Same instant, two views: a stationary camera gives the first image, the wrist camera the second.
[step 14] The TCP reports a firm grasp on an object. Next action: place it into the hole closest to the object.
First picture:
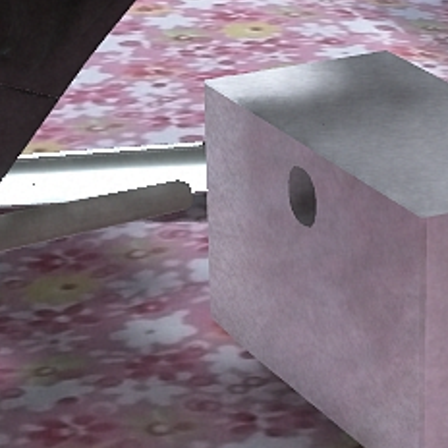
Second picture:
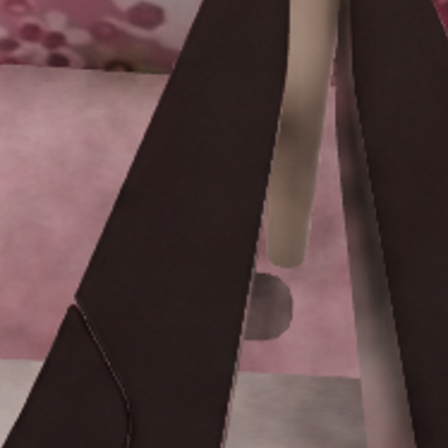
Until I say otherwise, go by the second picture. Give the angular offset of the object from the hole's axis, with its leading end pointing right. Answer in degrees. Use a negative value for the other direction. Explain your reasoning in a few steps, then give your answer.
Leading end at [286, 253]
30 mm back along its center line: [302, 87]
If it were straight, that would be at [319, 88]
The difference has a component of 17.5 px left
At about 10.82 px/mm, that's 17.5 / 10.82 = 1.6 mm
Its rear end leans asin(1.6 / 30) = 3° that way, so its leading end points right
So: 3

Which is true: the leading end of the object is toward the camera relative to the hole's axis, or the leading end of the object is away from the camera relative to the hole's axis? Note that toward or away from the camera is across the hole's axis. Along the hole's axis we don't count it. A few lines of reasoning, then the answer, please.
The second picture: leading end at [286, 253], hole at [255, 305]
The first picture: leading end at [187, 193], hole at [302, 196]
Let g be the gap along the axis, d the offset away from the second picture's camera, and s the offset to the right in the second picture
s ≈ 2.3 mm
In the second picture it looks 6.0 mm out along the axis: 0.47 g + 0.88 d - 0.01 s = 6.0
In the first picture it looks 16.7 mm out along the axis: 0.9 g + 0.23 d + 0.37 s = 16.7
Solving: g = 18.4 mm, d = -3.0 mm
So: Toward
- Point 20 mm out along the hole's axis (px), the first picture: [182, 219]
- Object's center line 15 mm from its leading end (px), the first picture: [95, 212]
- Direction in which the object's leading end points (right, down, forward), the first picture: [0.87, -0.20, 0.46]
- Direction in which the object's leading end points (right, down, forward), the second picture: [-0.06, 0.67, 0.74]
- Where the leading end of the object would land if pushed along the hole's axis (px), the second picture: [270, 331]
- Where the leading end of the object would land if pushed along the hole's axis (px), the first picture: [296, 172]

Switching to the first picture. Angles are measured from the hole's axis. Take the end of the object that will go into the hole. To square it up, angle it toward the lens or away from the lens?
Toward the lens

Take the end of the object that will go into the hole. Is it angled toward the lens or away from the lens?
Away from the lens

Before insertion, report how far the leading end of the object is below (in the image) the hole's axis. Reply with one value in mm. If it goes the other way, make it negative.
-3.7

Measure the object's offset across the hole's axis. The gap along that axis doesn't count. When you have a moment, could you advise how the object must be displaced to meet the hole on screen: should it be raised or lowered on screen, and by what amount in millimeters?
Lowered, 3.7 mm
